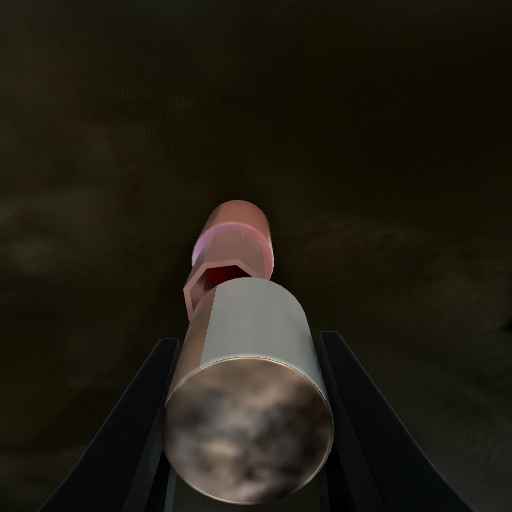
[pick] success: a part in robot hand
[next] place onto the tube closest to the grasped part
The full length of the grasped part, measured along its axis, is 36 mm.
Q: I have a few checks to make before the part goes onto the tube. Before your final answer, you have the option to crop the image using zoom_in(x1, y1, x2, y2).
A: zoom_in(120, 200, 410, 490)
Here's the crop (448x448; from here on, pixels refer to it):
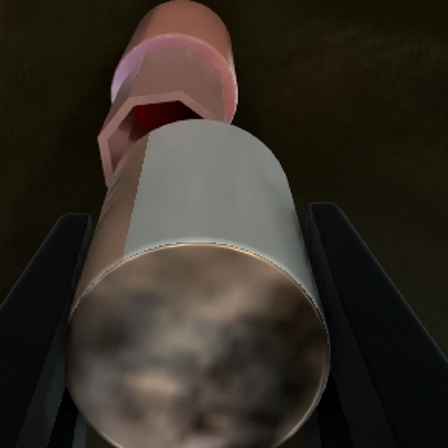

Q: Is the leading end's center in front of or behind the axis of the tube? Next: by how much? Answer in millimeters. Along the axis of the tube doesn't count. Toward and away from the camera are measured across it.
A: Behind, 3.6 mm

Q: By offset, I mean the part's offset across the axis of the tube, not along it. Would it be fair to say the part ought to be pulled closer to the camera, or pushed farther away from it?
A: pulled

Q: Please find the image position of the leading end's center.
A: [199, 204]

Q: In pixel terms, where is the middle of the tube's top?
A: [164, 154]

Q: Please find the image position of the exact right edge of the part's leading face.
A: [289, 211]

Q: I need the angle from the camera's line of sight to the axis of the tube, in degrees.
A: 21°

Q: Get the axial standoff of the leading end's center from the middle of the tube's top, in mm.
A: 9.2 mm

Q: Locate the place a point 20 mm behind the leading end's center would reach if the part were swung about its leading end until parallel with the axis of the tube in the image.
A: [197, 275]

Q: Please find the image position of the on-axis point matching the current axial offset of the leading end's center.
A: [161, 177]

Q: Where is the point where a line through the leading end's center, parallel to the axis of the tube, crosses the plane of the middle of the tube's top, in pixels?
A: [199, 179]
